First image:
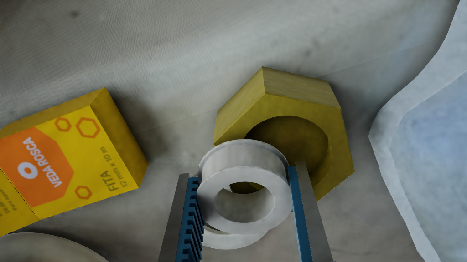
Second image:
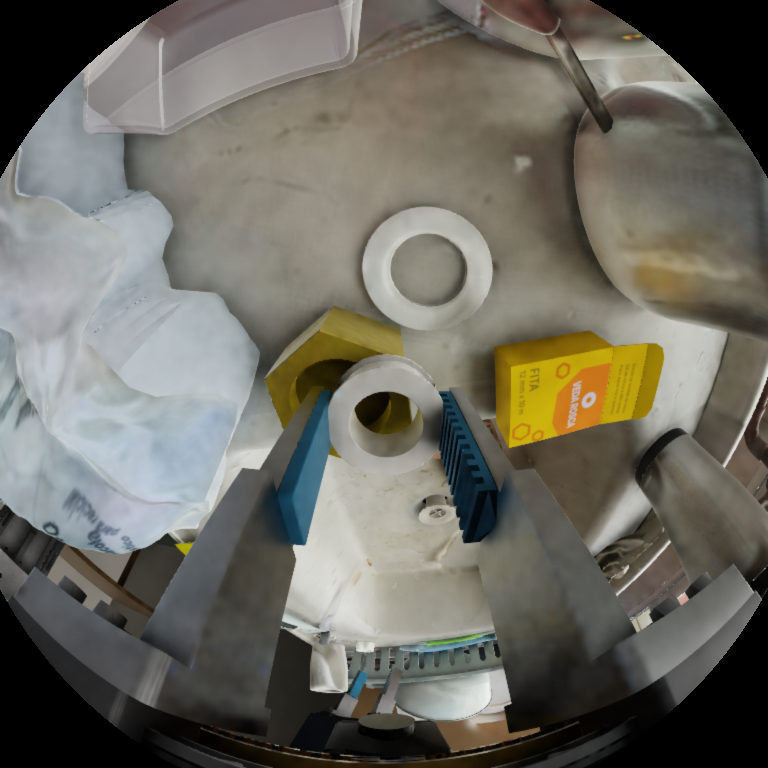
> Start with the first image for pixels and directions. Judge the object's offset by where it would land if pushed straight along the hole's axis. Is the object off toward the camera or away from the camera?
away from the camera
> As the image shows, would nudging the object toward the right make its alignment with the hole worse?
No
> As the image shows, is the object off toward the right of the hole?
No
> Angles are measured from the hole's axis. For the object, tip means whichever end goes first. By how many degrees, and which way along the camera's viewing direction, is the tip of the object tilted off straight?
10.7° toward the camera
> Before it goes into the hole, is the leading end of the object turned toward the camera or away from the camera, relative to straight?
toward
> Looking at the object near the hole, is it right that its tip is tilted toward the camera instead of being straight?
Yes
